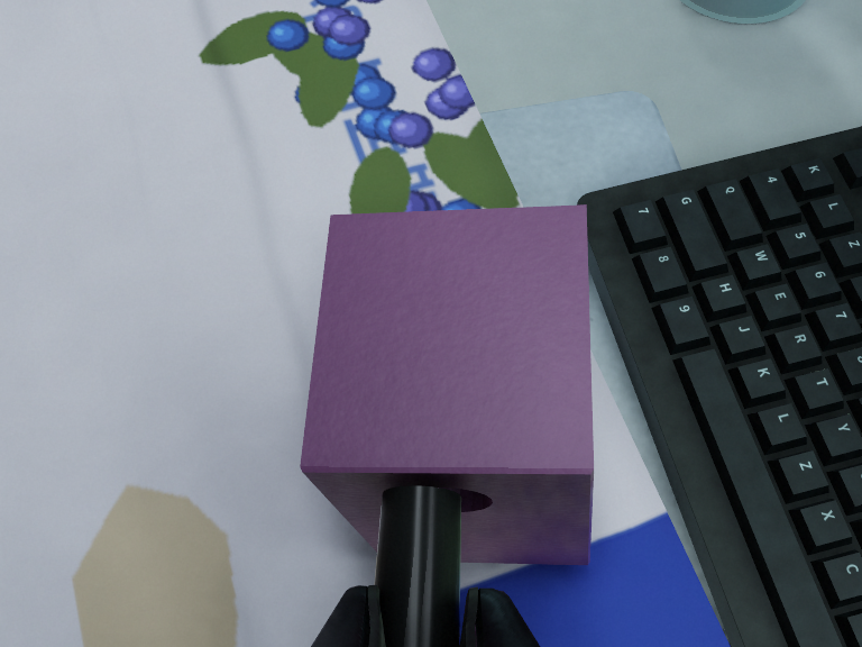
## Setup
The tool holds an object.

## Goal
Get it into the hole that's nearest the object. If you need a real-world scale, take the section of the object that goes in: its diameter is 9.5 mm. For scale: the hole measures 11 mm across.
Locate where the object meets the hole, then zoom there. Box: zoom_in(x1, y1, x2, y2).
zoom_in(310, 377, 580, 647)
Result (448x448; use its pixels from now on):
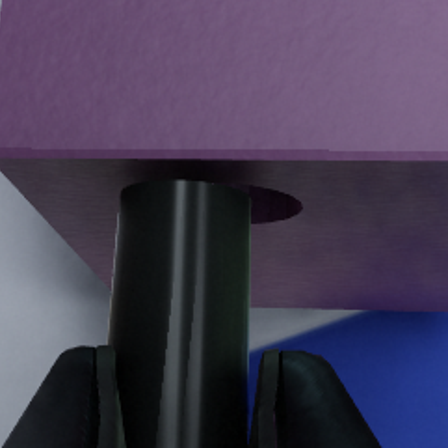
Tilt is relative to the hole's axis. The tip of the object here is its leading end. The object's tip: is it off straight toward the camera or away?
Toward, by 2°.
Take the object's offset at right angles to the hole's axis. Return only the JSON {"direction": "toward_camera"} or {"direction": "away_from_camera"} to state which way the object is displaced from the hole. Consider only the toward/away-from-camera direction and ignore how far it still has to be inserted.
{"direction": "toward_camera"}
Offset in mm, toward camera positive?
6 mm
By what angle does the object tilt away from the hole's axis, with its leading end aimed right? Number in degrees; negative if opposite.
0
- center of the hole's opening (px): (225, 204)
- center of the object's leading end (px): (185, 196)
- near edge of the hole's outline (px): (227, 183)
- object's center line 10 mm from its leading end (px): (177, 347)
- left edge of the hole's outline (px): (148, 200)
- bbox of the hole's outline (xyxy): [148, 182, 303, 224]
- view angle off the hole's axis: 75 deg
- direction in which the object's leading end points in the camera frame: [0.05, -0.91, 0.41]
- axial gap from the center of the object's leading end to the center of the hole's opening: 1 mm
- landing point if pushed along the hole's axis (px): (186, 180)
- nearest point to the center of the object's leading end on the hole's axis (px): (225, 219)
